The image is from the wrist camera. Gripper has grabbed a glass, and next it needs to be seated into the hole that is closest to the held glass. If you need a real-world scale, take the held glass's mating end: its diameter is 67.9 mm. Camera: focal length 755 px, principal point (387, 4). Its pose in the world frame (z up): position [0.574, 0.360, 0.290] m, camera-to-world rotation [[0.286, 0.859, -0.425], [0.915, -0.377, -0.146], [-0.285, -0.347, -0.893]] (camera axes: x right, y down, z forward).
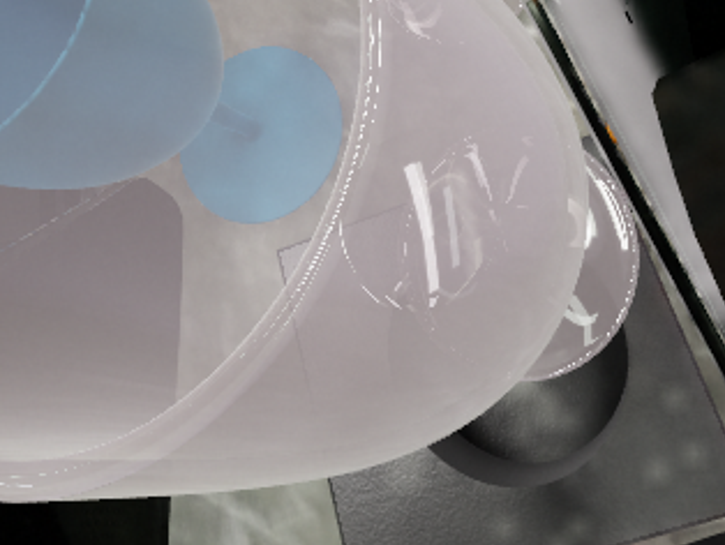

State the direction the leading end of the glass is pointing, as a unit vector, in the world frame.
[0.05, 0.07, -1.00]
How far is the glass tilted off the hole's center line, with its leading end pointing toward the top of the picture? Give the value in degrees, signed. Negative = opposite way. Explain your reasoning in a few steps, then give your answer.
Leading end at (512, 246)
50 mm back along its center line: (463, 228)
If it were straight, that would be at (481, 233)
The difference has a component of 4.8 px toward the top of the picture
At about 4.65 px/mm, that's 4.8 / 4.65 = 1.0 mm
Its back end leans asin(1.0 / 50) = 1° that way, so its leading end points toward the bottom of the picture
Answer: -1
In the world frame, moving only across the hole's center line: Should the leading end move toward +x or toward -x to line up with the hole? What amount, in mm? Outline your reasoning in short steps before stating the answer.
Move to the right ≈ -6.6 mm, along [0.30, 0.95, 0.00]
Move toward the bottom of the picture ≈ 27.0 mm, along [0.95, -0.30, 0.00]
x: -6.6 × 0.3 + 27.0 × 0.95 = 23.7 mm
Answer: +x, 23.7 mm
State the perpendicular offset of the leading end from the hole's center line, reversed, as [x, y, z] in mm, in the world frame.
[23.8, -14.3, 0.0]
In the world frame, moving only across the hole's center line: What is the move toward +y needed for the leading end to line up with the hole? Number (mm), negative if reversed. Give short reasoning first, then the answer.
Move to the right ≈ -6.6 mm, along [0.30, 0.95, 0.00]
Move toward the bottom of the picture ≈ 27.0 mm, along [0.95, -0.30, 0.00]
y: -6.6 × 0.95 + 27.0 × -0.3 = -14.4 mm
Answer: -14.4
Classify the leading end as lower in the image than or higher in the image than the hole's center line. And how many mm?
higher, 27.0 mm
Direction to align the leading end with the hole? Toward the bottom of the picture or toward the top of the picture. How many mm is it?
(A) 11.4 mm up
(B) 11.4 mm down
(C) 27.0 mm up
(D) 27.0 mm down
D
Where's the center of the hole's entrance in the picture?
(502, 348)
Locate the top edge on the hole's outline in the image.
(496, 223)
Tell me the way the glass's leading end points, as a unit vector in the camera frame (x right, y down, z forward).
[0.37, 0.36, 0.86]
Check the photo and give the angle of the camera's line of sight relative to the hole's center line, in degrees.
9°
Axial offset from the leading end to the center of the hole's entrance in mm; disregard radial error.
Hard to tell when looking along the axis: probably 0 to 20 mm. A look from the side would settle it.
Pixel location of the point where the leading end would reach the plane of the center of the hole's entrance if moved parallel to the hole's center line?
(519, 250)
